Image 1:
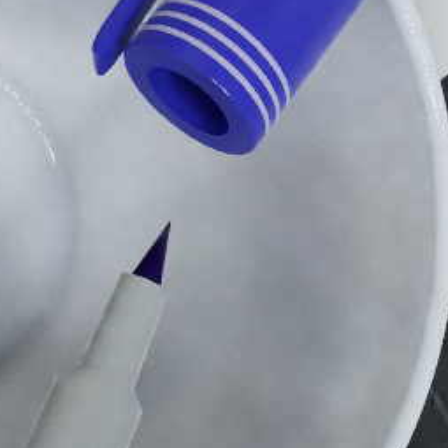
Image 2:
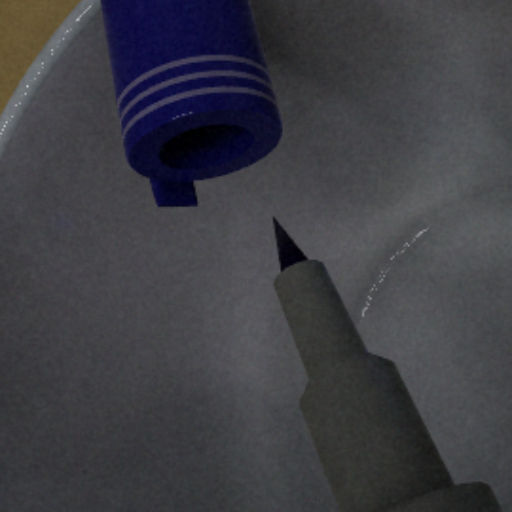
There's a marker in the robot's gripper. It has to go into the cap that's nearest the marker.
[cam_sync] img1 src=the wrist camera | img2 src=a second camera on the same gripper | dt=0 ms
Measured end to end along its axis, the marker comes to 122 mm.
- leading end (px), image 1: (171, 218)
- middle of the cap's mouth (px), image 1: (187, 101)
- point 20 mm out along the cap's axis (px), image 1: (78, 241)
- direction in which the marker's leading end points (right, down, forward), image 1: [0.37, -0.91, 0.20]
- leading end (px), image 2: (272, 215)
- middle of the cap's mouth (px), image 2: (206, 147)
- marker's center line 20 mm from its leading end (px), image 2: (344, 377)
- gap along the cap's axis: 11 mm
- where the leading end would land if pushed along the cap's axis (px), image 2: (250, 122)
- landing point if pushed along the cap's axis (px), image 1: (230, 141)

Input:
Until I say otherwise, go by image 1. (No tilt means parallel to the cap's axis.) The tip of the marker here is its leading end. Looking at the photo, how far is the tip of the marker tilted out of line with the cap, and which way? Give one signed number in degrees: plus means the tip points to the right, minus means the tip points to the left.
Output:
-14°

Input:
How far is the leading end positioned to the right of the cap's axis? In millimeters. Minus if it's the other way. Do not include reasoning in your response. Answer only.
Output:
6

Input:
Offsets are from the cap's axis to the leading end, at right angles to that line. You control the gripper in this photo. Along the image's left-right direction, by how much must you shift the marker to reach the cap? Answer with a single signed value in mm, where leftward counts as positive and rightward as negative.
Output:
+6 mm

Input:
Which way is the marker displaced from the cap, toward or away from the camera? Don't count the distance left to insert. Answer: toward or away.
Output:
away

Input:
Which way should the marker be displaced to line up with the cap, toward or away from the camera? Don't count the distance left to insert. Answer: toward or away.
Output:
toward
